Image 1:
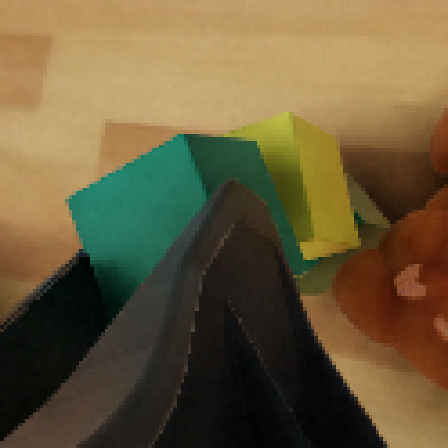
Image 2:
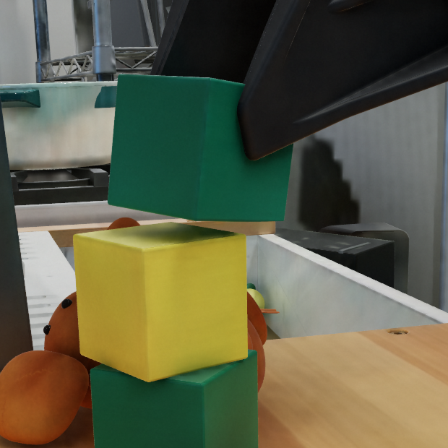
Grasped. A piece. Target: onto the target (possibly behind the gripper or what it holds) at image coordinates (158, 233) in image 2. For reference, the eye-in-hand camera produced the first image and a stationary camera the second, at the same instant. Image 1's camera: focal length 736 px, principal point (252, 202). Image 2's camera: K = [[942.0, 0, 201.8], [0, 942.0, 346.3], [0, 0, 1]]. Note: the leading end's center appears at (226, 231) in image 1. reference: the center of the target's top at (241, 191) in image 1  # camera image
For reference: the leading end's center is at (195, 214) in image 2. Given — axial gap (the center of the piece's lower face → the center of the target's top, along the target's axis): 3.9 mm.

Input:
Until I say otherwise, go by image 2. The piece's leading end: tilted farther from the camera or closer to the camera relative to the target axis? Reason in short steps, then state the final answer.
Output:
If it were straight, the piece would be seen about 82° from end-on
It's seen about 86° from end-on
Its rear end leans 86 - 82 = 4° farther from the camera, so its leading end points closer to the camera
So: Closer

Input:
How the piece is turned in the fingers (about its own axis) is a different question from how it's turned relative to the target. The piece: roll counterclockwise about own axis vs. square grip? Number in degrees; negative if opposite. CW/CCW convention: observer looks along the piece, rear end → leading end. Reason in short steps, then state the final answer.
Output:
Across its leading end, its midline runs from (153, 206) to (242, 222)
Square in the fingers, that would run from (155, 206) to (240, 222)
So it's rolled about 3° counterclockwise
So: 3

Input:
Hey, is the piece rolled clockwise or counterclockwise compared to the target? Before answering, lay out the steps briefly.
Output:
Across its leading end, its midline runs from (153, 206) to (242, 222)
Matched to the target, that would run from (160, 206) to (235, 222)
So it's rolled about 9° counterclockwise
So: Counterclockwise

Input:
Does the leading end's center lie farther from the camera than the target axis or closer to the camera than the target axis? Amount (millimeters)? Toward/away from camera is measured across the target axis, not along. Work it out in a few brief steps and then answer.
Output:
Image 2: leading end at (195, 214), target at (158, 233)
Image 1: leading end at (226, 231), target at (241, 191)
Let g be the gap along the axis, d the offset away from image 2's camera, and s the offset to the right in image 2
s ≈ 8.7 mm
In image 2 it looks 4.2 mm out along the axis: 0.99 g + 0.15 d = 4.2
In image 1 it looks 0.7 mm out along the axis: 0.48 g - 0.87 d + 0.1 s = 0.7
Solving: g = 3.9 mm, d = 2.3 mm
So: 2.3 mm farther
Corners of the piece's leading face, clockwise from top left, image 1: (150, 195), (256, 138), (311, 271), (198, 319)
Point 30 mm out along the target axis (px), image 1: (165, 170)
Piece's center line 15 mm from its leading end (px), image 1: (190, 236)
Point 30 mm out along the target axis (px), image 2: (152, 97)
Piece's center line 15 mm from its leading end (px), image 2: (202, 147)
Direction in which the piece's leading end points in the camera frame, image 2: [-0.10, 0.97, 0.21]
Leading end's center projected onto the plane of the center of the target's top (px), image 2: (196, 231)
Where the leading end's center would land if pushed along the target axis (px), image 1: (235, 232)

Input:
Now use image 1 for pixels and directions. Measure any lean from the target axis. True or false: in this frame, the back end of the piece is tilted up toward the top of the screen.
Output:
False

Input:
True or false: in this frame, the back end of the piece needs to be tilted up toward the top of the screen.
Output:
True
